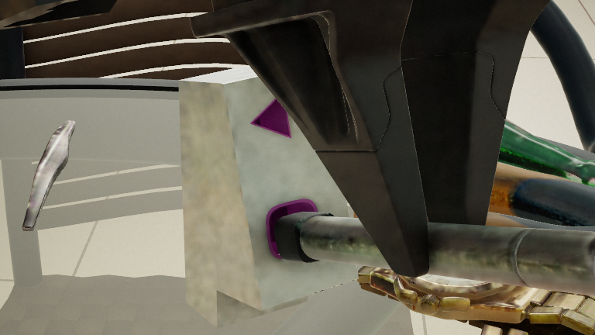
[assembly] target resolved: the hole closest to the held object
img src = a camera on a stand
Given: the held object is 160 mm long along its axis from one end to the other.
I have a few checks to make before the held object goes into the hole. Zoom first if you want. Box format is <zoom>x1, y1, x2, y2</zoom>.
<zoom>220, 155, 400, 335</zoom>
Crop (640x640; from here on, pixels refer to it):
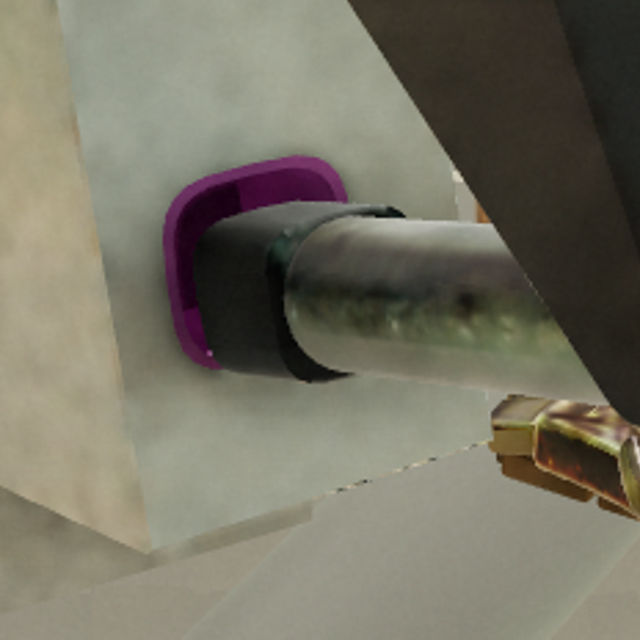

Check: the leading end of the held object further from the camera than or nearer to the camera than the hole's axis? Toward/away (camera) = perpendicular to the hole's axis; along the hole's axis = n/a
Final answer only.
further

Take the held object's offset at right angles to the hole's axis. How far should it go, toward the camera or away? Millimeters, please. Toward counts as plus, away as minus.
+0.8 mm
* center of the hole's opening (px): (261, 262)
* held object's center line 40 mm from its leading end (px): (517, 309)
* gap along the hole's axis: 0.9 mm
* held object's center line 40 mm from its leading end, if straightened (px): (520, 366)
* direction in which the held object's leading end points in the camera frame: [-0.47, 0.01, 0.88]

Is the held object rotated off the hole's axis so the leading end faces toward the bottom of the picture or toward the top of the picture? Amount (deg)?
down, 5.7 degrees
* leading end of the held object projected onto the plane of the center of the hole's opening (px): (263, 284)

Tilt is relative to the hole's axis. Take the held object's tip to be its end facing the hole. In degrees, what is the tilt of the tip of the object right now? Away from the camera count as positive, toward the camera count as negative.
+2.4°
